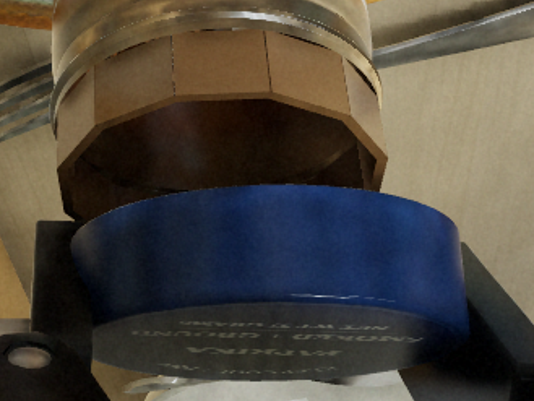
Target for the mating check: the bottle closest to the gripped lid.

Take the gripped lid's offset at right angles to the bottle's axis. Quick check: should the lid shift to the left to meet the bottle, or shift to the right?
It should shift to the left.
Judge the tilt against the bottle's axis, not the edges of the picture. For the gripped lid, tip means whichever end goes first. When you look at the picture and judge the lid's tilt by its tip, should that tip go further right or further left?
The tip should go further left.
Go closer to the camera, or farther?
Closer.
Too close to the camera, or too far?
Too far.
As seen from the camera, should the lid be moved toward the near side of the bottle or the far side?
near
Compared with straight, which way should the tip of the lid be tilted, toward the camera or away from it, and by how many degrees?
Away from the camera, 10.9°
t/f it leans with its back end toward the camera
false
